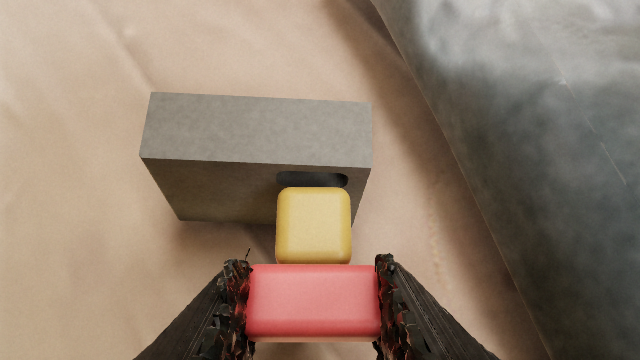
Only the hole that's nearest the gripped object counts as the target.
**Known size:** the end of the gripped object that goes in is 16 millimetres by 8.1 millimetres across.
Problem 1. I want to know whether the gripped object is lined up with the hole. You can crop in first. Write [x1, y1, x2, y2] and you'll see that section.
[150, 100, 410, 360]
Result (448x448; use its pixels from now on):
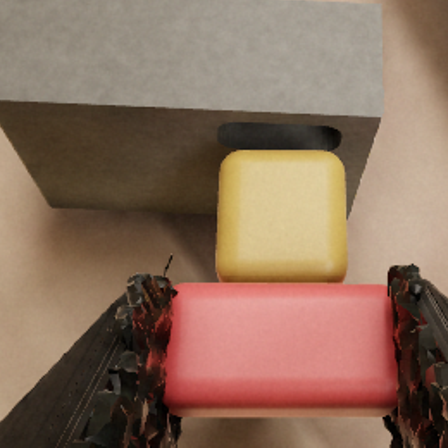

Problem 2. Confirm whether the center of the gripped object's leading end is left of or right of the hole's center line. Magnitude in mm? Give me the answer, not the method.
Right, 0.5 mm

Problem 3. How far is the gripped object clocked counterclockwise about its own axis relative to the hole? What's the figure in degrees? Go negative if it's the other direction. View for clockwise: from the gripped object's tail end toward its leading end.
1.8

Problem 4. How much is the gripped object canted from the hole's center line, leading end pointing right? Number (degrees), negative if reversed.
-1.6

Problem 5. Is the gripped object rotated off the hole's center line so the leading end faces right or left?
Left

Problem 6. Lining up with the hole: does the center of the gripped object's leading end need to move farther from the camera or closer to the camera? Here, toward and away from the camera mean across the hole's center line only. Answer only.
Farther

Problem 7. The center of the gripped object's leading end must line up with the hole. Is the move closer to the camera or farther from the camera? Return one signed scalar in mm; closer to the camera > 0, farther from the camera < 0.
-1.8

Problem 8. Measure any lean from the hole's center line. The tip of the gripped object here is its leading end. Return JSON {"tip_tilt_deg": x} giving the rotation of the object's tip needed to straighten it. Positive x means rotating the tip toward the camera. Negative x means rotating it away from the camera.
{"tip_tilt_deg": 3.9}

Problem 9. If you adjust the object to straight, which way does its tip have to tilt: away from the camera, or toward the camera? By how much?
Toward the camera, 3.9 degrees

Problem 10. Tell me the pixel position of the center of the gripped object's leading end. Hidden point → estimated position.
[282, 156]

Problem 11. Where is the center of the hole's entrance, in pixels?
[278, 137]

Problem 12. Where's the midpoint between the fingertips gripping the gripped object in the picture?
[281, 316]

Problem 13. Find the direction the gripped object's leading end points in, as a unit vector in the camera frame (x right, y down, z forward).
[-0.01, -0.88, 0.47]

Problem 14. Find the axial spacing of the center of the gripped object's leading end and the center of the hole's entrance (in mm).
3.4 mm

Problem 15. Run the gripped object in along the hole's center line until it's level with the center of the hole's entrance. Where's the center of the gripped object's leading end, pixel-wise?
[282, 132]

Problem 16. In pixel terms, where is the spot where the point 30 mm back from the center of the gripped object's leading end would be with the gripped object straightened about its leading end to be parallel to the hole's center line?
[274, 394]
